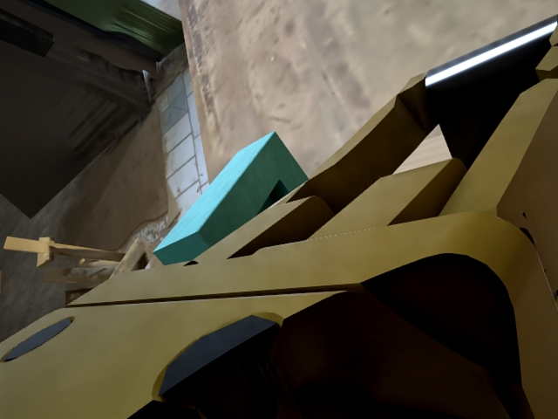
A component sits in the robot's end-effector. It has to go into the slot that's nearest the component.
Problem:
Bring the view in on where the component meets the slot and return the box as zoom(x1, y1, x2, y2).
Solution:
zoom(200, 130, 360, 290)
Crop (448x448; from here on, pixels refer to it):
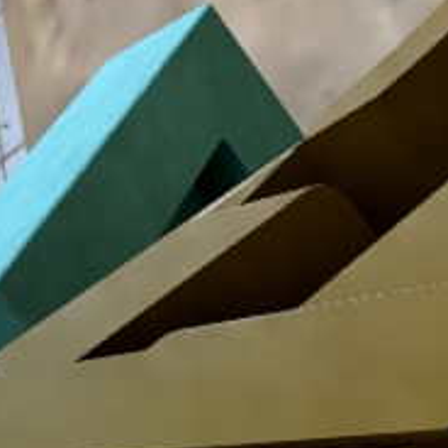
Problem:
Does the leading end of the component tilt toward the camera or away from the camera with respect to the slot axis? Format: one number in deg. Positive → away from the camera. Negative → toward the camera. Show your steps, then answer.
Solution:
If it were straight, the component would be seen about 57° from end-on
It's seen about 48° from end-on
Its tail end leans 57 - 48 = 9° toward the camera, so its leading end points away from the camera
Answer: +9
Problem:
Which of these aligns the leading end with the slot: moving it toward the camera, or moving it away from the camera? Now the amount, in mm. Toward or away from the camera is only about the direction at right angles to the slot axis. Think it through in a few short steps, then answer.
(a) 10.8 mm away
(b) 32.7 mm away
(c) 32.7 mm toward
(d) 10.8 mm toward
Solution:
Leading end at [261, 209], slot at [199, 231]
Gap along the axis ≈ 24.4 mm
Pushed straight in, it lands at [173, 248]
Its miss has a component of 30.0 px toward the camera
Scale that way ≈ 2.77 px/mm
Offset = 30.0 / 2.77 = 10.8 mm
Answer: a
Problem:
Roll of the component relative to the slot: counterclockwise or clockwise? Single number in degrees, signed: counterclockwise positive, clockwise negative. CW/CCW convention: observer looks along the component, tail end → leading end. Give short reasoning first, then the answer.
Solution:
Across its leading end, its midline runs from [247, 178] to [276, 240]
Matched to the slot, that would run from [243, 182] to [280, 236]
So it's rolled about 13° clockwise
Answer: -13
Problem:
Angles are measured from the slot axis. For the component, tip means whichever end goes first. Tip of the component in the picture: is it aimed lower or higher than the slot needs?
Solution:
higher
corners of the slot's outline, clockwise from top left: [223, 136], [258, 185], [171, 339], [128, 285]
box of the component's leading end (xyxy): [159, 125, 348, 306]
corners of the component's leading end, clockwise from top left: [159, 240], [322, 125], [348, 183], [191, 306]
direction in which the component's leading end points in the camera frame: [-0.69, 0.18, 0.70]
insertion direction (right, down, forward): [-0.75, 0.33, 0.57]
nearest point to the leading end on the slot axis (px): [285, 193]
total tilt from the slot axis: 12°
